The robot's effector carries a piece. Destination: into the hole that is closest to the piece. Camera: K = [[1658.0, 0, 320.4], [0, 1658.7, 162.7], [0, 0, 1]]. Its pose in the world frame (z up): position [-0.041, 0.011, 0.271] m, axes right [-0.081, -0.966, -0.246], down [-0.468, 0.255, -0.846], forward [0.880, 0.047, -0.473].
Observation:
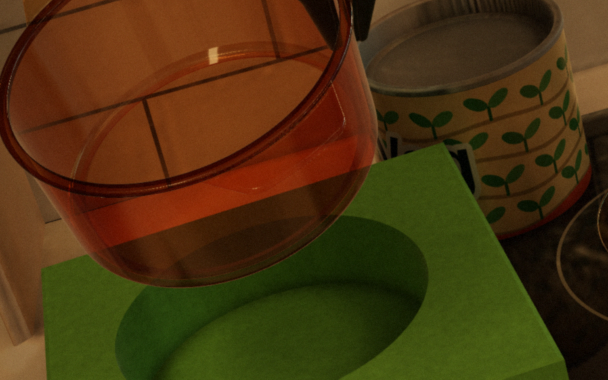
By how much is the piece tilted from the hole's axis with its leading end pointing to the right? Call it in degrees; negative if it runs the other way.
5
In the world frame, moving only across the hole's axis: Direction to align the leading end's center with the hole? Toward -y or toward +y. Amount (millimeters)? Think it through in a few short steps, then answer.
Move to the right ≈ 0.4 mm, along [0.12, -0.99, 0.00]
Move further from the camera ≈ -0.2 mm, along [0.99, 0.12, 0.00]
y: 0.4 × -0.99 + -0.2 × 0.12 = -0.4 mm
So: -y, 0.4 mm
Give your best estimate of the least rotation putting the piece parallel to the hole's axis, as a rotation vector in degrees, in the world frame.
[3, 16, 0]
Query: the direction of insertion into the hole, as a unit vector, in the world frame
[0.00, 0.00, -1.00]
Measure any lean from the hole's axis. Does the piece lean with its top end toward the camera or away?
toward
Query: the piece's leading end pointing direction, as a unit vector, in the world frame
[0.28, -0.06, -0.96]
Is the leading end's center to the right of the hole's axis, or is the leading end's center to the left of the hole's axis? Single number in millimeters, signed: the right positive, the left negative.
-0.4
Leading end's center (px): [222, 163]
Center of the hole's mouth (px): [270, 304]
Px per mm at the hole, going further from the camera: 2.1
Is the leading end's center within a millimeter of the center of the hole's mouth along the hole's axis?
No
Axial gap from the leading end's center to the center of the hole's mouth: 42.8 mm
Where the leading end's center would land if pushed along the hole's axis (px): [268, 305]
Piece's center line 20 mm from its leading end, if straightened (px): [199, 92]
